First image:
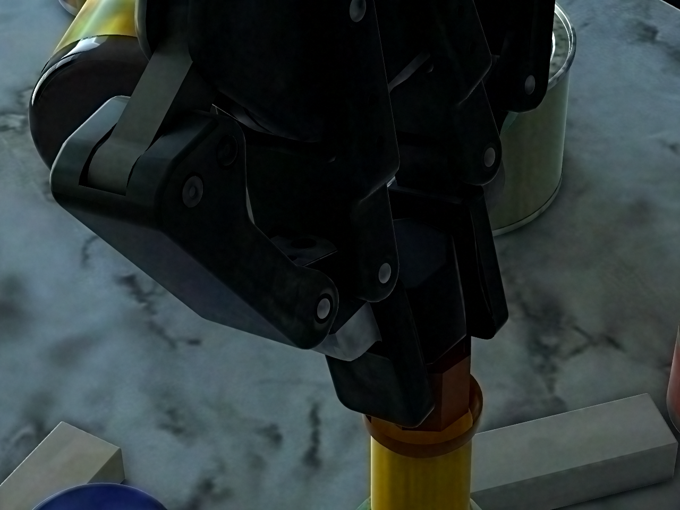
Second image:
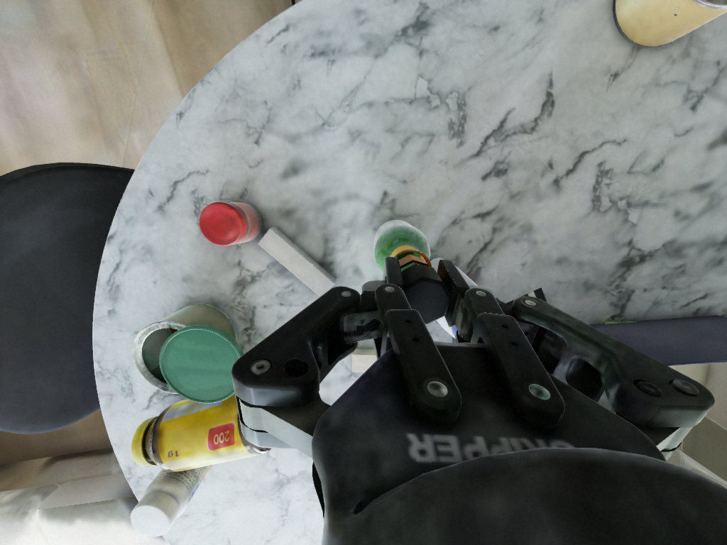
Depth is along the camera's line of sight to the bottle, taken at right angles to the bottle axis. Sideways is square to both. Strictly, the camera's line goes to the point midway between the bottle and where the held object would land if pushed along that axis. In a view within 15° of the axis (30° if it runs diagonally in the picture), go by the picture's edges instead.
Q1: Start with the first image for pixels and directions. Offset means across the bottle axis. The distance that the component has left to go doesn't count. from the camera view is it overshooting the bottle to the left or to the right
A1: to the left
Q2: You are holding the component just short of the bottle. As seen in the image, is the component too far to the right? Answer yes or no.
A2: No
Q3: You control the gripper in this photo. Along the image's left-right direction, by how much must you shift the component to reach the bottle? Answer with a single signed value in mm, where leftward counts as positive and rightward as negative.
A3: -3 mm
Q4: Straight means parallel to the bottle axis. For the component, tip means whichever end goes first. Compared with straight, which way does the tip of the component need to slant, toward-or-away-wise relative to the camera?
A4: Away from the camera
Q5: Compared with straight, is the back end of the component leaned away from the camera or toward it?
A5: Away from the camera
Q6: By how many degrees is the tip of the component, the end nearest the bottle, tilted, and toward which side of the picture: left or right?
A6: 9° to the right
